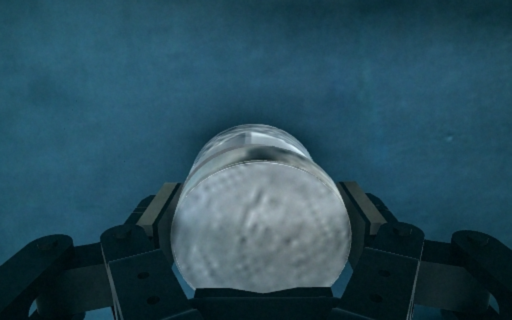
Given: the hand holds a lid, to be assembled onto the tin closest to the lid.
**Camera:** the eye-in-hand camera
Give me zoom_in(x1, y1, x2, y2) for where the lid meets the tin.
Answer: zoom_in(100, 20, 400, 320)
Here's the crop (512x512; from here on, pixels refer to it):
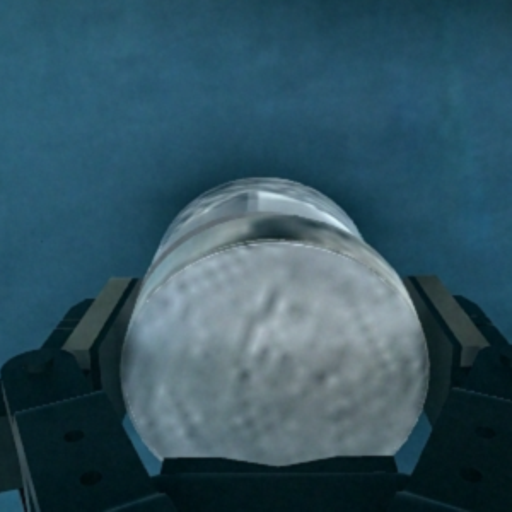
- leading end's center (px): (273, 351)
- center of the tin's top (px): (262, 338)
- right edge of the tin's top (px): (395, 335)
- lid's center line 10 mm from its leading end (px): (274, 377)
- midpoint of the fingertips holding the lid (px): (273, 316)
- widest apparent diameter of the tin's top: 264 px
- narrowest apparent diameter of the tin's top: 237 px
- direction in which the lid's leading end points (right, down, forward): [0.00, -0.35, 0.94]
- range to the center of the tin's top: 14.9 cm
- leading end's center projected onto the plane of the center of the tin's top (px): (273, 339)
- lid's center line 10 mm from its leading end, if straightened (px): (274, 374)
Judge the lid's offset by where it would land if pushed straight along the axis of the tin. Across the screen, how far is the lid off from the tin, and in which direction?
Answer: 2 mm to the right
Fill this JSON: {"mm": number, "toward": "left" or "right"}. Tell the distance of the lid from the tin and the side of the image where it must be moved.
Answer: {"mm": 2, "toward": "left"}
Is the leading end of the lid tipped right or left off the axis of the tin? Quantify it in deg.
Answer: 0 deg
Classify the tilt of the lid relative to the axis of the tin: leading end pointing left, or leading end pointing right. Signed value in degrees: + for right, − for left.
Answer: 0
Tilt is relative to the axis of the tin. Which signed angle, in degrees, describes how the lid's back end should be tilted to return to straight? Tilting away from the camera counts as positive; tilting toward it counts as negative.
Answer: -3°
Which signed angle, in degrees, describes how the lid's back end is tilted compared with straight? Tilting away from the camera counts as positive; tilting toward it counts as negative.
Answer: +3°
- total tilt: 3 deg
